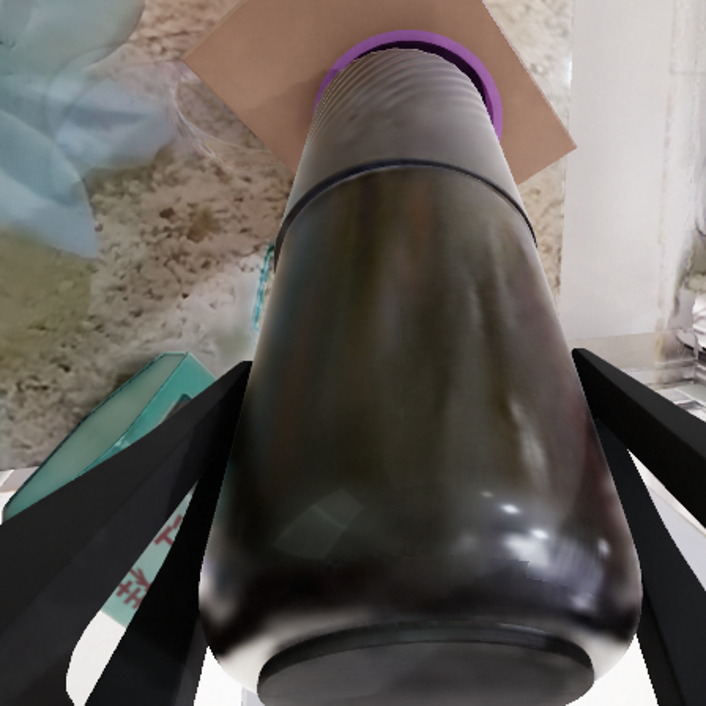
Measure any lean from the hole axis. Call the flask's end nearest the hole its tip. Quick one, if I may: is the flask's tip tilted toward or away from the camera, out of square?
Toward
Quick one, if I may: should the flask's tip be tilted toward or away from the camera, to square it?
Away
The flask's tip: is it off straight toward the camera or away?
Toward, by 4°.
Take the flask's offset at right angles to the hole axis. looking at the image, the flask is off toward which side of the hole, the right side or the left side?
the left side
